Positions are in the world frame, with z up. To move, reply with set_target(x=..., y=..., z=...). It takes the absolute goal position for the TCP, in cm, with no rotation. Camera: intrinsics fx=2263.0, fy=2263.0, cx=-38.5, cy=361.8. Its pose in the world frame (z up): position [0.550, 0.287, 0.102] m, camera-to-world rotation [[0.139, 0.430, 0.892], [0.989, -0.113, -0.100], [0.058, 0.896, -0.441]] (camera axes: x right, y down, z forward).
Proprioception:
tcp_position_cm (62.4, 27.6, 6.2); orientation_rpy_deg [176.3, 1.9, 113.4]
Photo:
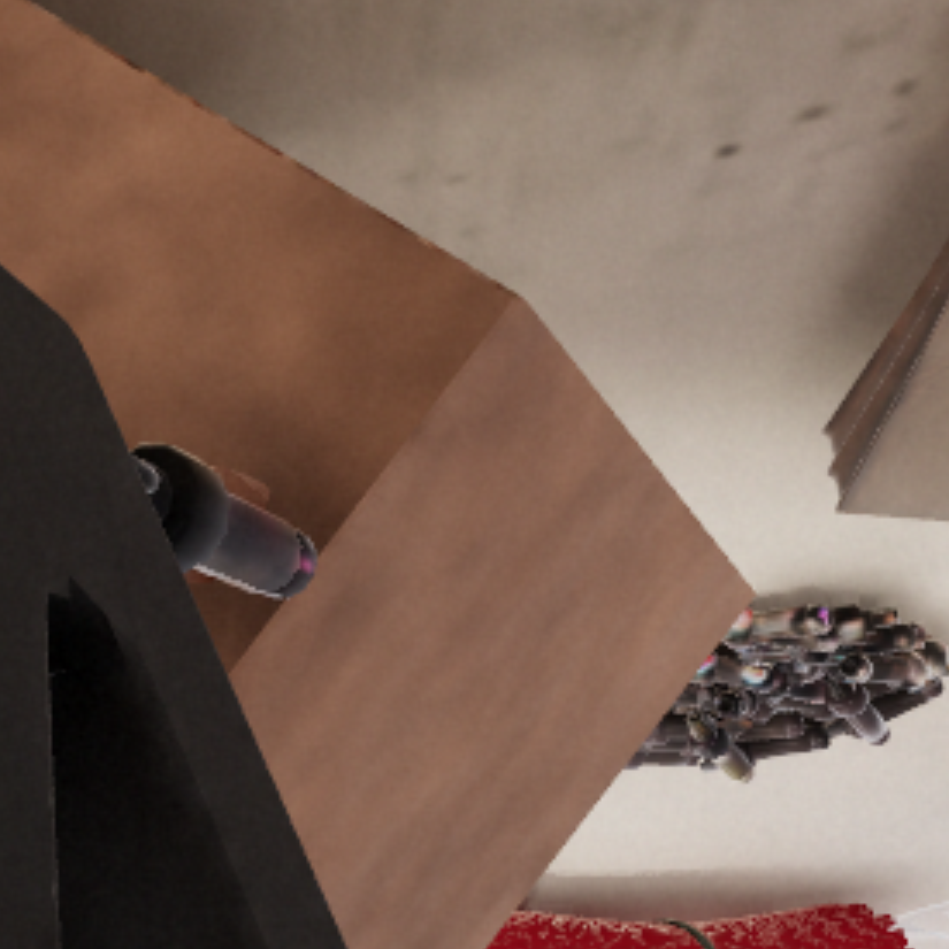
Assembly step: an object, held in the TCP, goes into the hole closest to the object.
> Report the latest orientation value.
[176.3, 1.9, 113.4]
